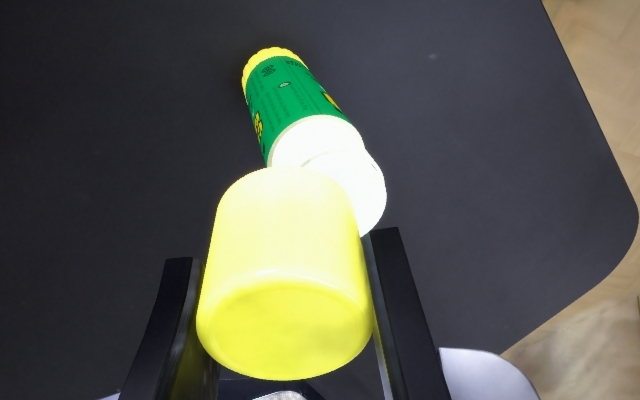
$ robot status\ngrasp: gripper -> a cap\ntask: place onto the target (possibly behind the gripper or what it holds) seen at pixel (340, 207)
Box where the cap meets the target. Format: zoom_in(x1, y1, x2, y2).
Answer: zoom_in(100, 60, 440, 400)
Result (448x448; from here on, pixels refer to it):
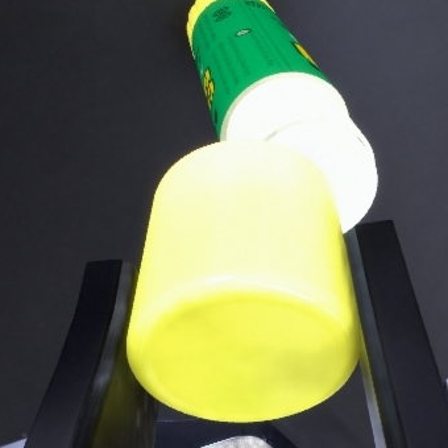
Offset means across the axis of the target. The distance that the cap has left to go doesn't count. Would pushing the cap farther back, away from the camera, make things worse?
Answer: No
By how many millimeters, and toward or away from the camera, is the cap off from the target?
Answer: 7.4 mm toward the camera.
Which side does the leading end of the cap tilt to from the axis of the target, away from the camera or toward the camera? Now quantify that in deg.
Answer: toward, 3°
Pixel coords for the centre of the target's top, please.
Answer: (316,194)
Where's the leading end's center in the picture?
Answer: (246,215)
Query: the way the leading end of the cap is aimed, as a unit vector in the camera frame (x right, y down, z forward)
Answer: [-0.06, -0.61, 0.79]
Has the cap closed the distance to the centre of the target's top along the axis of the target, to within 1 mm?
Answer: no
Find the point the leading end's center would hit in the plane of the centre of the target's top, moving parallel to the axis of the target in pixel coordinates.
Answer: (238,190)
